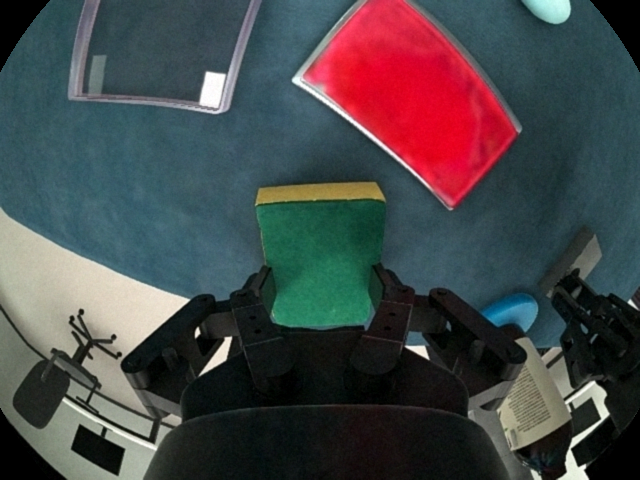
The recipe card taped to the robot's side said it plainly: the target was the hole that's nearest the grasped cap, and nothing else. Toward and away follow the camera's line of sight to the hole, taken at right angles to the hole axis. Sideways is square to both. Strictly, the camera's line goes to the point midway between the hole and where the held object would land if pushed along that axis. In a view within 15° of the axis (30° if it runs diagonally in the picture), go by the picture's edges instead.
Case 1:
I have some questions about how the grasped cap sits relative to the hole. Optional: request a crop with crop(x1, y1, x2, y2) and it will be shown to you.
crop(520, 220, 620, 320)
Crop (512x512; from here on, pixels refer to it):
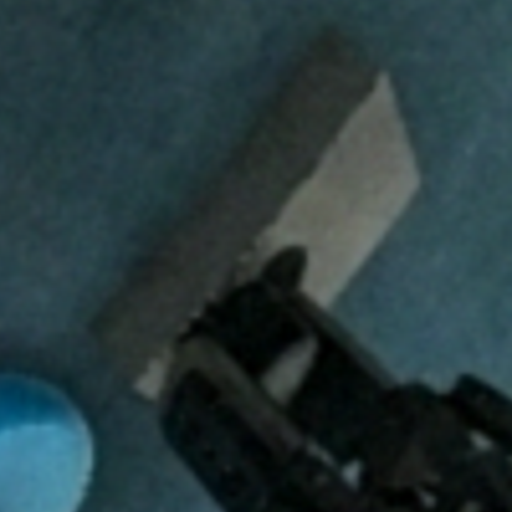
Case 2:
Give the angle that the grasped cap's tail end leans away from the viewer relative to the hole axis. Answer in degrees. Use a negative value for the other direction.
+1
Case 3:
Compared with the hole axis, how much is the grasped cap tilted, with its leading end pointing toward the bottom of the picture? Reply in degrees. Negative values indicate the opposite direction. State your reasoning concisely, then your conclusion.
Leading end at (222, 333)
10 mm back along its center line: (249, 363)
If it were straight, that would be at (247, 364)
The difference has a component of 1.6 px toward the top of the picture
At about 4.59 px/mm, that's 1.6 / 4.59 = 0.3 mm
Its tail end leans asin(0.3 / 10) = 2° that way, so its leading end points toward the bottom of the picture
=> +2
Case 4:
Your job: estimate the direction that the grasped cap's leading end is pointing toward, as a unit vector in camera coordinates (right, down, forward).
[-0.04, -0.52, 0.85]
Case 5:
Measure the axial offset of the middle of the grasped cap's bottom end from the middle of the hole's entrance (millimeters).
1.5 mm
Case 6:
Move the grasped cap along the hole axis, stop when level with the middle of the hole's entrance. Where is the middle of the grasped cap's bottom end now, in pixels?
(218, 329)
